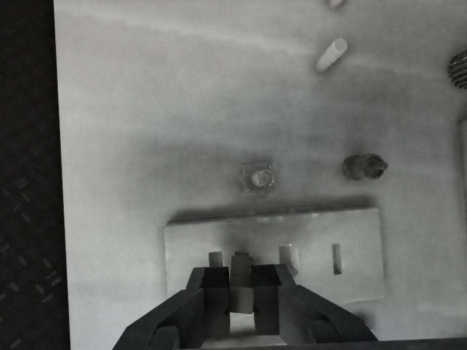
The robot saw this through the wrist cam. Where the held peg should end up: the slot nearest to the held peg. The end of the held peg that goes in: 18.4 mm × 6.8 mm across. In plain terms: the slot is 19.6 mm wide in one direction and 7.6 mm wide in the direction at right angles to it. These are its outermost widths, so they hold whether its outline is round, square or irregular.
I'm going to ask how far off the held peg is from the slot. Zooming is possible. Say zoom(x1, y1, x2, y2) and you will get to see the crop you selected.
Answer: zoom(190, 220, 290, 320)
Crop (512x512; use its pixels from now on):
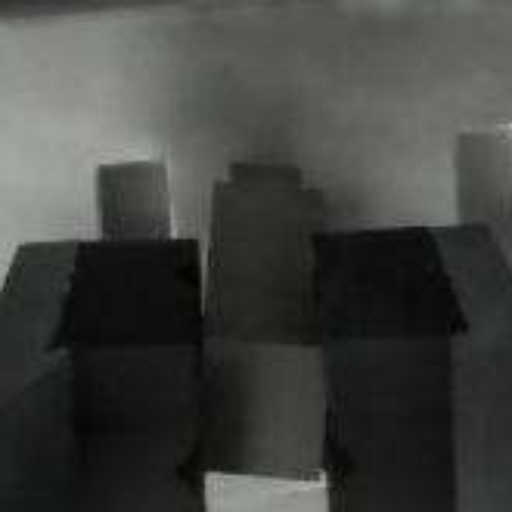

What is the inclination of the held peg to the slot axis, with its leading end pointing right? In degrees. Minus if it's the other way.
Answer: 7.1

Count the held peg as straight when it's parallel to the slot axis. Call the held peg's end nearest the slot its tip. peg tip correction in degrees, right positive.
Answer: -7.1

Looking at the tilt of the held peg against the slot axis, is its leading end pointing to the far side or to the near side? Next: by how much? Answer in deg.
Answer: 2.1 degrees to the far side

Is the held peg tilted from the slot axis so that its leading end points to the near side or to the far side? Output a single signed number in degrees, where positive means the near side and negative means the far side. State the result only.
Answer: -2.1

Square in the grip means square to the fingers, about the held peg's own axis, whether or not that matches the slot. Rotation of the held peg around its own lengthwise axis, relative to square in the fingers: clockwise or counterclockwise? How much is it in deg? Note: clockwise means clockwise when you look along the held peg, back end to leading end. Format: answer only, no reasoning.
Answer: 7.0 degrees clockwise

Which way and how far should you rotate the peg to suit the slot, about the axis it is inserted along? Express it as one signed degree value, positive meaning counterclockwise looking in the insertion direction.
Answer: +7.9°

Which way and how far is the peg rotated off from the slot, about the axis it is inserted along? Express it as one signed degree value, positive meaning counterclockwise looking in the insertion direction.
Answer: -7.9°

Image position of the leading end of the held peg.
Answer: (258, 259)

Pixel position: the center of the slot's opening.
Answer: (138, 261)

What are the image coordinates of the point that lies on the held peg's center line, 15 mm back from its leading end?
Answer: (260, 336)

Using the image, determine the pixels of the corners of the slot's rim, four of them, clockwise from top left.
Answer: (94, 165), (171, 158), (182, 356), (105, 365)

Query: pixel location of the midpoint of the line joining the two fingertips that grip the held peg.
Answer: (256, 306)

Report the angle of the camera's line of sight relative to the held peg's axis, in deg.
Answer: 23.0

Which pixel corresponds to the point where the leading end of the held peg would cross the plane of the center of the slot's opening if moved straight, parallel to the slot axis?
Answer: (255, 250)
